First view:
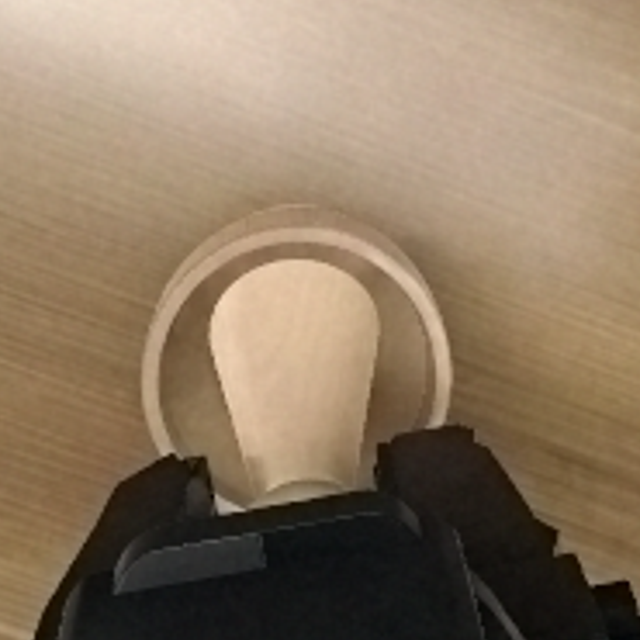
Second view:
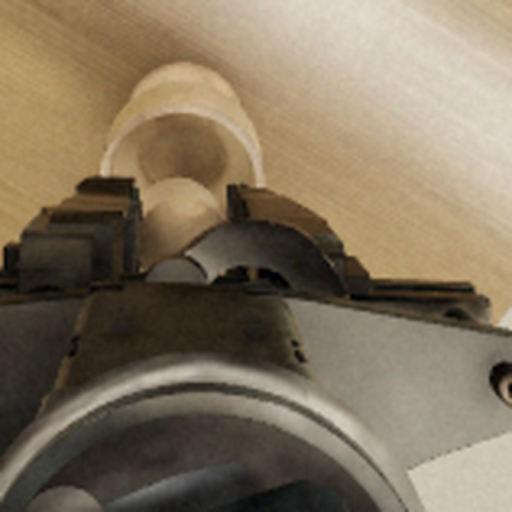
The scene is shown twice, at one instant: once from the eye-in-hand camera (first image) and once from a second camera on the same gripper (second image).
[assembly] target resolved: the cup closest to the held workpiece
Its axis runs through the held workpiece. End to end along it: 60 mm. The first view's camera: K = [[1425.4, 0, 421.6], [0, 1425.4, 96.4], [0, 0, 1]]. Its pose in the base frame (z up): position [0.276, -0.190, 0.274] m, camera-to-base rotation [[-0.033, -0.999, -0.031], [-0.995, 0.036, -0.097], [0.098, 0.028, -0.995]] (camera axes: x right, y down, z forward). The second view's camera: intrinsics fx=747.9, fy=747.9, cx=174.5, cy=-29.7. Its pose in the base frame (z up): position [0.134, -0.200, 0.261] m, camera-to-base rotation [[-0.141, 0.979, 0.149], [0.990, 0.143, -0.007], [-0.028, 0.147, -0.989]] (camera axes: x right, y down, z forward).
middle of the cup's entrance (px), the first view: [298, 379]
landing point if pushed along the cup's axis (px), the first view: [294, 322]
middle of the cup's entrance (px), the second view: [181, 183]

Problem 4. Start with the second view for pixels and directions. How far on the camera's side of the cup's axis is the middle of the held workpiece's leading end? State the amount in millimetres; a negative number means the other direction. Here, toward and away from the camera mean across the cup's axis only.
-8.8

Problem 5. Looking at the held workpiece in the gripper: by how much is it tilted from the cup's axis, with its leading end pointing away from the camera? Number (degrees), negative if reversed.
23

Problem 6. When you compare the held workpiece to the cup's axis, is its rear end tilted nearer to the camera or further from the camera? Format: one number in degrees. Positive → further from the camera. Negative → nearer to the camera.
-23
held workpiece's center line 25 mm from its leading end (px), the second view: [179, 232]
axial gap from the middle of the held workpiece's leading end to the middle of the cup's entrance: 7.0 mm
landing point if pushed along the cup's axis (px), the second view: [178, 212]

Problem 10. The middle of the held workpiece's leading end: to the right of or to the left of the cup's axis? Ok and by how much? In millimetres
0.6 mm left
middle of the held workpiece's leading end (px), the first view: [294, 331]
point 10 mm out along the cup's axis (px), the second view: [181, 198]
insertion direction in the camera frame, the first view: [-0.10, -0.03, 0.99]

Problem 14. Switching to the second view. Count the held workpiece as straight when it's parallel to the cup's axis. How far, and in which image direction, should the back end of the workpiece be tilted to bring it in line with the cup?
2° to the left
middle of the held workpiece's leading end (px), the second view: [177, 223]
